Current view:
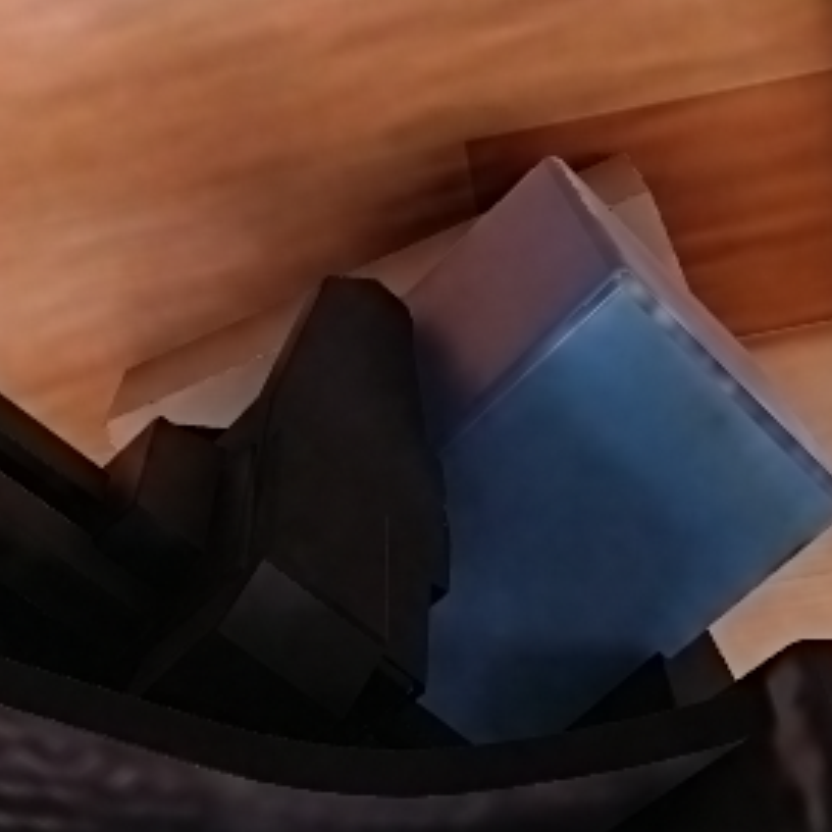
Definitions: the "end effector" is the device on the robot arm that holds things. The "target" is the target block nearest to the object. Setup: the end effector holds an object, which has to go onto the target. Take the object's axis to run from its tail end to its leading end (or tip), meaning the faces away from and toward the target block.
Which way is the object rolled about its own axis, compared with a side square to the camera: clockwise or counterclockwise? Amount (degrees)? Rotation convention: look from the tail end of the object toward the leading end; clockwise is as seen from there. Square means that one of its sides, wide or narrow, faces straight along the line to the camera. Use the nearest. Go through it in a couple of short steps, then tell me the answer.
Across its leading end, its midline runs from (212, 667) to (657, 255)
Square to the camera, that would run from (114, 537) to (729, 409)
So it's rolled about 35° counterclockwise
Answer: 35° counterclockwise

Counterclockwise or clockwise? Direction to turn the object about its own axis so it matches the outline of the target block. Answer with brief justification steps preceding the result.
Across its leading end, its midline runs from (212, 667) to (657, 255)
Matched to the target block, that would run from (142, 594) to (715, 346)
So it's rolled about 21° counterclockwise
Answer: clockwise

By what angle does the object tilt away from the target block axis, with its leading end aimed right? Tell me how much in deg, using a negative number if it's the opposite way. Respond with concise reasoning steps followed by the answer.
Leading end at (422, 473)
20 mm back along its center line: (446, 586)
If it were straight, that would be at (427, 582)
The difference has a component of 18.7 px right
At about 11.95 px/mm, that's 18.7 / 11.95 = 1.6 mm
Its tail end leans asin(1.6 / 20) = 5° that way, so its leading end points left
Answer: -5

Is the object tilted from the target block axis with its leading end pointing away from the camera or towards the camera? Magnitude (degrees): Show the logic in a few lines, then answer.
If it were straight, the object would be seen about 27° from end-on
It's seen about 29° from end-on
Its tail end leans 29 - 27 = 2° away from the camera, so its leading end points towards the camera
Answer: 2° towards

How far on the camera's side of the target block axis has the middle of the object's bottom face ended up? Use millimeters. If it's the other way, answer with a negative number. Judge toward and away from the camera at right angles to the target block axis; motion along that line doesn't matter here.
0.4

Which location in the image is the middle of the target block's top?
(425, 430)

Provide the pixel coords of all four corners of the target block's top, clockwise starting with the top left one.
(98, 420), (653, 186), (748, 439), (229, 640)

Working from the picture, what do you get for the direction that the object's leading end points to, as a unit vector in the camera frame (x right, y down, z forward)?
[-0.10, -0.45, 0.89]

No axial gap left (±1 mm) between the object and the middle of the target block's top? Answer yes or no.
no

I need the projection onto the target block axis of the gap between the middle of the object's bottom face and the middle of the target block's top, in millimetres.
10.4

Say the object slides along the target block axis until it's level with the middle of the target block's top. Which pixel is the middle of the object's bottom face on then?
(420, 426)
